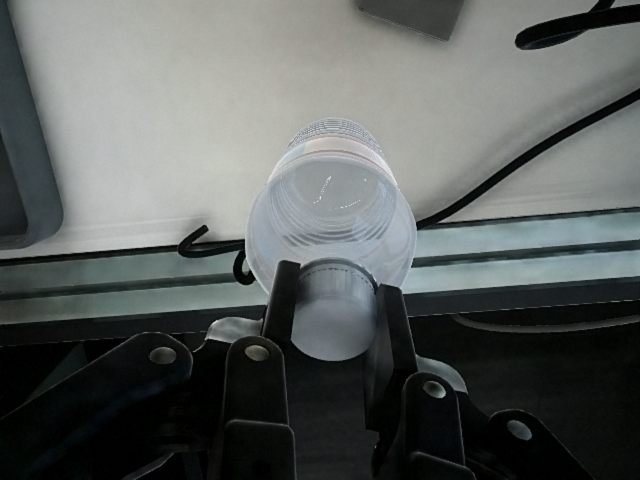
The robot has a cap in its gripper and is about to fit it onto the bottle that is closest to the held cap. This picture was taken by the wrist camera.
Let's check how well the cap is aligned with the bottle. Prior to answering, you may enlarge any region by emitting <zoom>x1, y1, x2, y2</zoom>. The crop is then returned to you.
<zoom>280, 220, 450, 390</zoom>
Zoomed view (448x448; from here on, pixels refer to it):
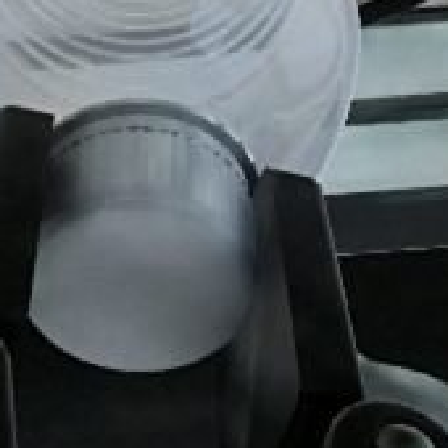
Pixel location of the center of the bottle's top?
[128, 149]
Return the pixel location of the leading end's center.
[141, 191]
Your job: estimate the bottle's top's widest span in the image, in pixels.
191
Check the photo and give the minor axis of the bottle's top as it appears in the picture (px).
175
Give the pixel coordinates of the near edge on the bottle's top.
[131, 58]
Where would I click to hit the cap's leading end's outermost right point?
[260, 196]
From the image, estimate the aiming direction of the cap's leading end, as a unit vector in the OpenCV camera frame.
[0.05, -0.56, 0.83]
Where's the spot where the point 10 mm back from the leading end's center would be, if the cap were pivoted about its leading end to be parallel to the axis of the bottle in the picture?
[140, 231]
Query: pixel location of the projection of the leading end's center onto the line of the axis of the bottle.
[127, 190]
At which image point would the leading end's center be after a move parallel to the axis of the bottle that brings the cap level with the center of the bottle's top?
[141, 150]
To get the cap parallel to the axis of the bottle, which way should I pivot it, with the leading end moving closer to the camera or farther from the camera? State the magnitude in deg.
15° farther
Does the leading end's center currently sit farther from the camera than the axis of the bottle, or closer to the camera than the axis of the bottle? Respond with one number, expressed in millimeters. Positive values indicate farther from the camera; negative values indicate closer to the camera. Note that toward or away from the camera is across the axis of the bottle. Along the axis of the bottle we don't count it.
0.1
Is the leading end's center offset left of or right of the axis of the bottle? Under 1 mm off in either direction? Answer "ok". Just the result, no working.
Right
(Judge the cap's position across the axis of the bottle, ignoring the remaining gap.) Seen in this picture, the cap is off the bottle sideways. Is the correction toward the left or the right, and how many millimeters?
Toward the left, 1.6 mm
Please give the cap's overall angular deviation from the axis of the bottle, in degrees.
15
